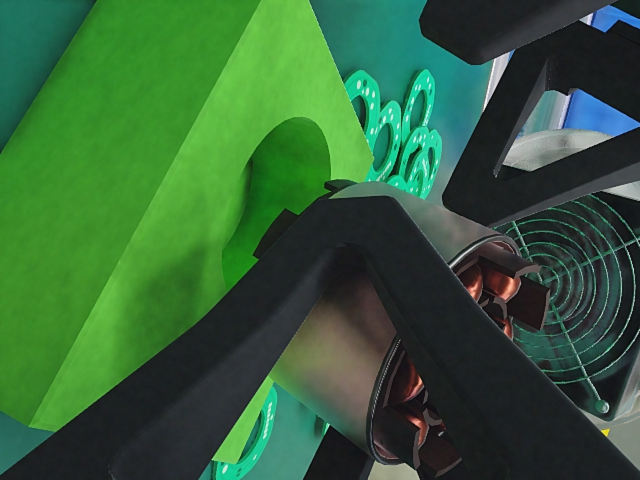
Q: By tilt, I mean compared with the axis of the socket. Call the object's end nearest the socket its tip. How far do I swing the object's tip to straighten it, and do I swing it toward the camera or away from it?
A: 12°, toward the camera

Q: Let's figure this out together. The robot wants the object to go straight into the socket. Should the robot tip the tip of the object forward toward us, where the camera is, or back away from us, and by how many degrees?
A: Forward toward us, 12 degrees.

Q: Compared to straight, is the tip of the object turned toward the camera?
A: No

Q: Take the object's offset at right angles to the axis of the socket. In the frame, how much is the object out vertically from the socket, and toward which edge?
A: 9 mm, toward the bottom edge

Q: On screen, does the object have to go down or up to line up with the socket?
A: Up

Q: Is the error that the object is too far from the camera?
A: No

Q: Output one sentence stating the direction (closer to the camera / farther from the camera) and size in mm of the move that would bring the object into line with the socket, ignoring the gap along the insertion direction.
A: Move it 11 mm farther from the camera.

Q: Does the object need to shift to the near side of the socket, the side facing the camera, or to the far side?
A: far

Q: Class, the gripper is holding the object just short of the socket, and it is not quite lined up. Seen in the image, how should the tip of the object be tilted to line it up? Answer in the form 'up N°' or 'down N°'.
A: down 9°

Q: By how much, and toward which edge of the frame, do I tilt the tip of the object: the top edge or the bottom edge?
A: 9° toward the bottom edge

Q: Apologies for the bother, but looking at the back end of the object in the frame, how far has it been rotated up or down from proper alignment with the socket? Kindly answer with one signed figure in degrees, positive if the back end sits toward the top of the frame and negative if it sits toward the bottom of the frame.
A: -9°
